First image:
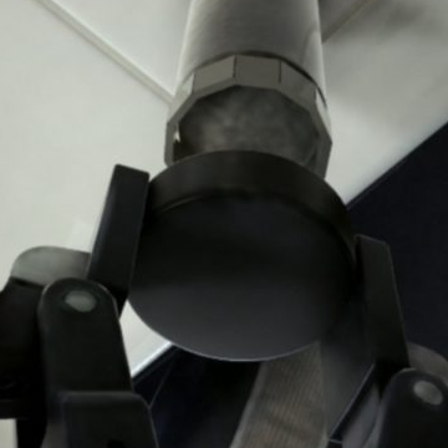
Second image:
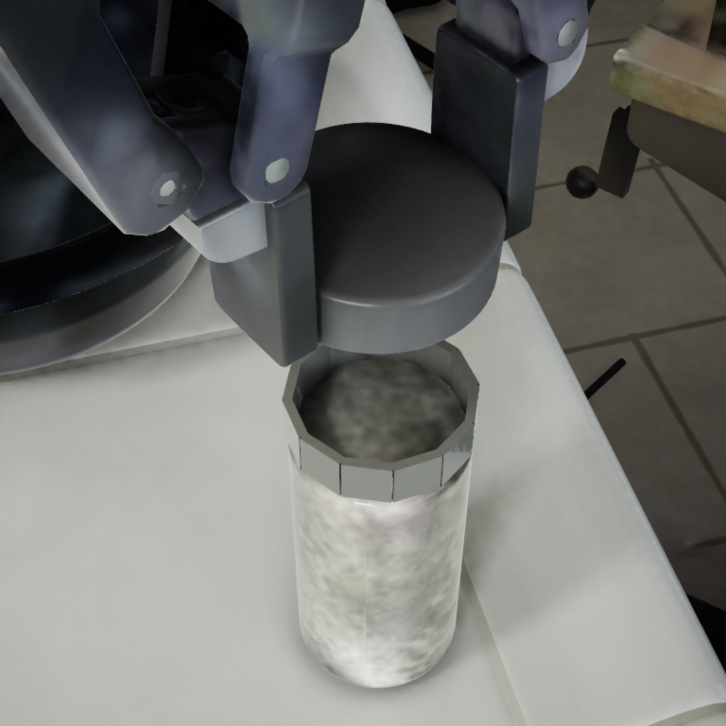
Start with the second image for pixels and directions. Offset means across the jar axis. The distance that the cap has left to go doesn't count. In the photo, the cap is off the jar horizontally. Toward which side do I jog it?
The right side
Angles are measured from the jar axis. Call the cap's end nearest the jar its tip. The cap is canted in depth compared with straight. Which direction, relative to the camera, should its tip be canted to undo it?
Toward the camera
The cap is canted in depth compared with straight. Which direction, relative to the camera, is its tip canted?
Away from the camera
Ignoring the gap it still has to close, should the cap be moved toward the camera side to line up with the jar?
Yes
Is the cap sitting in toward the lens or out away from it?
out
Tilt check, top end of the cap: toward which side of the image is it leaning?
Right
